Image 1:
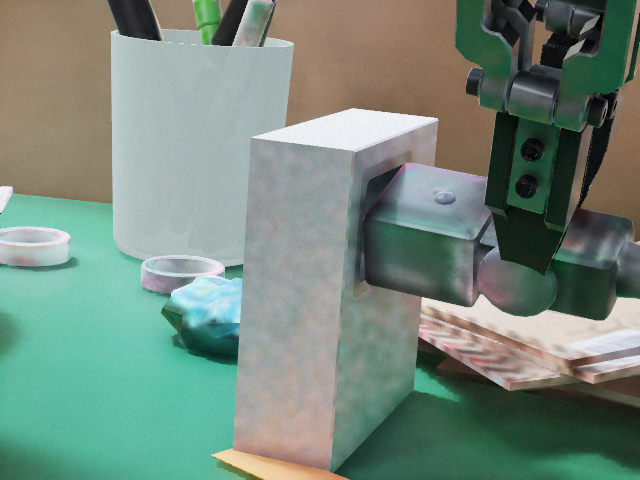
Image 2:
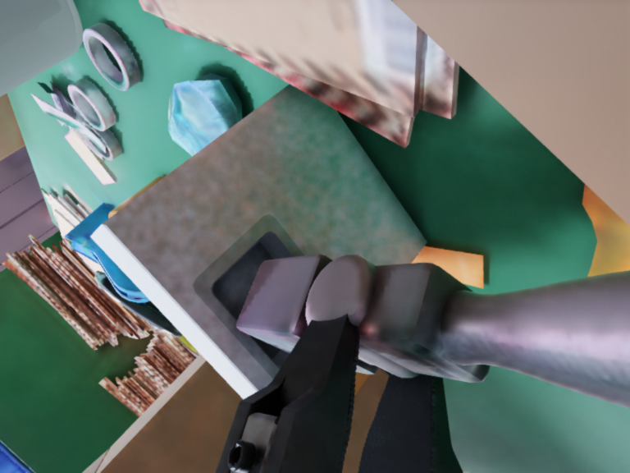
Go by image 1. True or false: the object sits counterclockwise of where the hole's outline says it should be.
True.
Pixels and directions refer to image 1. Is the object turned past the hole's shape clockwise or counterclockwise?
counterclockwise
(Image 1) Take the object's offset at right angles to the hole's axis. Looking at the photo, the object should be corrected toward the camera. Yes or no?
No
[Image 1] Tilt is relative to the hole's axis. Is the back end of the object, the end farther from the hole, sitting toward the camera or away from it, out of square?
Toward the camera
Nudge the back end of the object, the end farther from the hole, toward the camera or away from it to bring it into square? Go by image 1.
Away from it
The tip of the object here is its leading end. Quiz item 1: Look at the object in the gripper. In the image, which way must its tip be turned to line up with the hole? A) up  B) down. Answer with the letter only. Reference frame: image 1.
B
